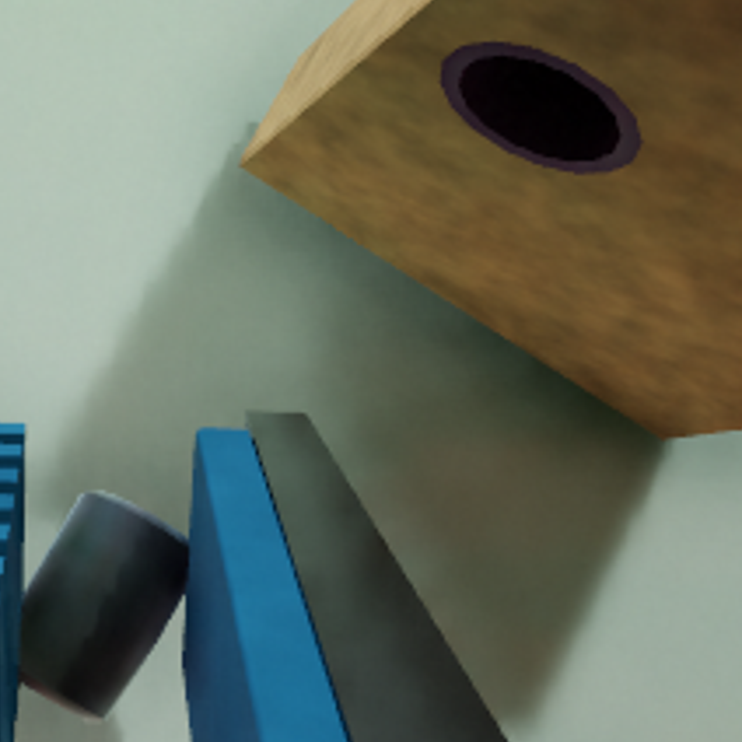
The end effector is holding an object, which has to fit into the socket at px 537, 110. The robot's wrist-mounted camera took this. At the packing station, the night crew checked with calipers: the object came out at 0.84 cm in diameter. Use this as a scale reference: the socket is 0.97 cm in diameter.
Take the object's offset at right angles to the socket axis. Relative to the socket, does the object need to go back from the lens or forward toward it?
Forward toward the lens, 8.9 mm.
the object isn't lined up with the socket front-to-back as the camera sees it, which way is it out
back, away from the camera
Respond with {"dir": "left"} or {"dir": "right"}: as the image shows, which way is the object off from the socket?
{"dir": "left"}
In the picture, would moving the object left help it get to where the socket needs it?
No
